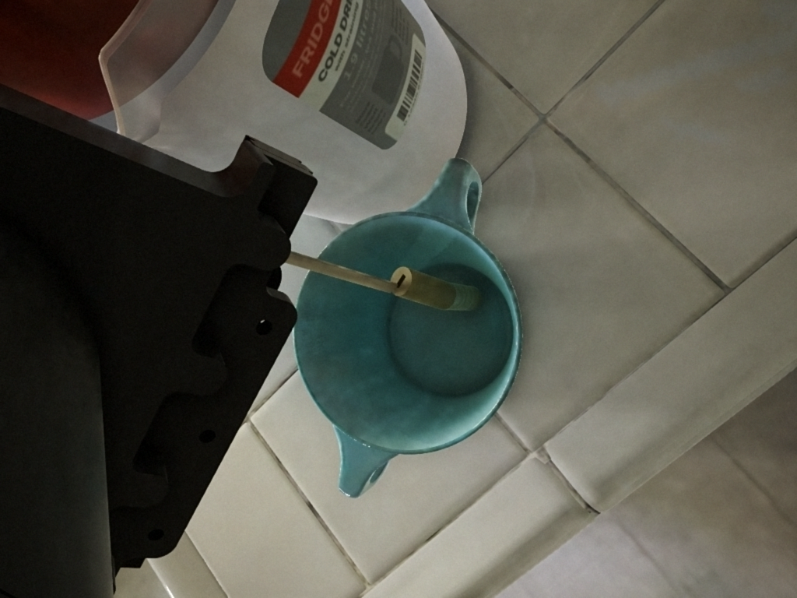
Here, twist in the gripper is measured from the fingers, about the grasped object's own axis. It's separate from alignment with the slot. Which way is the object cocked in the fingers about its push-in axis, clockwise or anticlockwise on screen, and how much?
clockwise, 19°

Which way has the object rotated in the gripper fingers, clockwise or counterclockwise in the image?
Clockwise

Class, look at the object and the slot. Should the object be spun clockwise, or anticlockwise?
anticlockwise

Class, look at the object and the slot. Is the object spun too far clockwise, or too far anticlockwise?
clockwise

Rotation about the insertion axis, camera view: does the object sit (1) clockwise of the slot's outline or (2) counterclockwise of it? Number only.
1

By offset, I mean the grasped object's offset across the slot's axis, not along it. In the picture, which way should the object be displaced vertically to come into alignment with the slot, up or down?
Up

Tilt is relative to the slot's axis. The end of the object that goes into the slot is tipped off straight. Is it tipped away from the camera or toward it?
away

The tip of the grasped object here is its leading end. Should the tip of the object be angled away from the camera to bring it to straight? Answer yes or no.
no

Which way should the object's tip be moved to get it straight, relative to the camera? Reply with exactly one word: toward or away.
toward

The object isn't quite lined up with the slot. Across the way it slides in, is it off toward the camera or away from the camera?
away

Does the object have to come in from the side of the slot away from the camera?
Yes

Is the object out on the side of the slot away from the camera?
Yes
